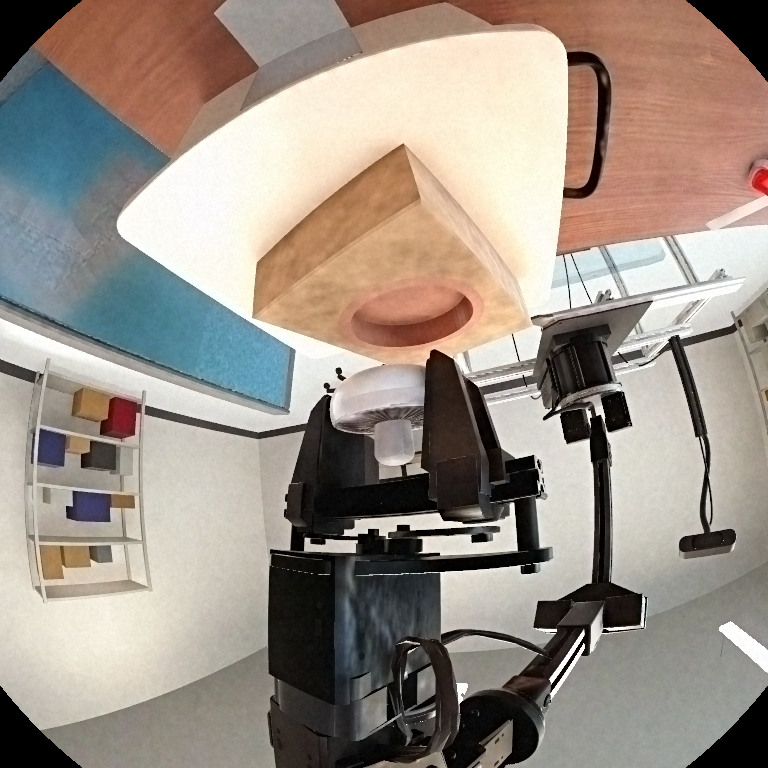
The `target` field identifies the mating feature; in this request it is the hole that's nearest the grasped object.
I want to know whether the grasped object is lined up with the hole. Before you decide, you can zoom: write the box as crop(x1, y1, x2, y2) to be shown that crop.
crop(150, 160, 490, 500)
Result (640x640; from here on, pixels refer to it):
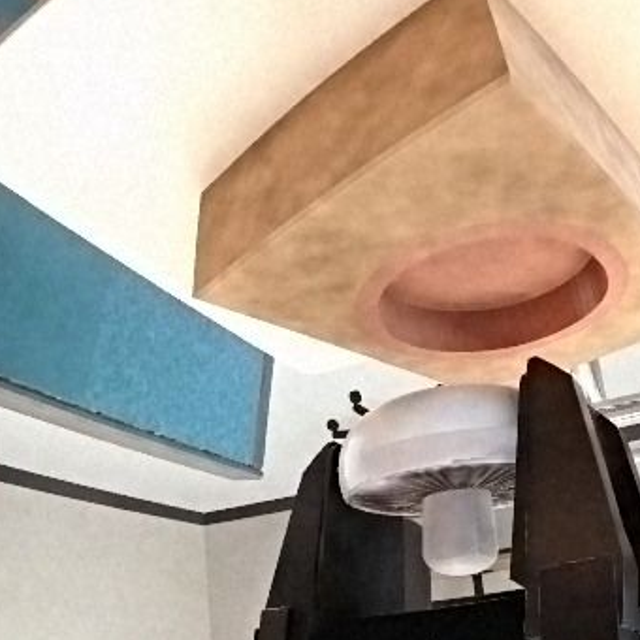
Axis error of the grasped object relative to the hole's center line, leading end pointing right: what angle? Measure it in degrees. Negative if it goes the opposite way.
0.5
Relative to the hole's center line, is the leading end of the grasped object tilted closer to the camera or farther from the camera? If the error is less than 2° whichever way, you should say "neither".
neither
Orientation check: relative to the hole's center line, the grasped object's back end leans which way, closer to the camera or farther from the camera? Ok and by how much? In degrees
1.2° closer
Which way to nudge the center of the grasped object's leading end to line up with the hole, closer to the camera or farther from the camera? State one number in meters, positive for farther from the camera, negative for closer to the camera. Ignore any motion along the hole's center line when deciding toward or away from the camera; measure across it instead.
-0.007
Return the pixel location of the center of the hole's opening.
[494, 303]
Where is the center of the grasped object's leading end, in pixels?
[451, 411]
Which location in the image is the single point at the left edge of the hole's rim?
[379, 321]
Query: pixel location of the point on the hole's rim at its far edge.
[497, 350]
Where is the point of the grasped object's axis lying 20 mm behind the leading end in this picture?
[463, 507]
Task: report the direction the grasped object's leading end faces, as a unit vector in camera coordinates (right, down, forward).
[-0.11, -0.94, 0.33]
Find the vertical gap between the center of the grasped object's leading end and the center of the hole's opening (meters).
0.019
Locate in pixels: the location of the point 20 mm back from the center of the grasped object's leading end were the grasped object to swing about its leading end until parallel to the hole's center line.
[464, 507]
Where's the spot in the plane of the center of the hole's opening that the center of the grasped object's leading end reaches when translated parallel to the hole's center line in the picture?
[440, 326]
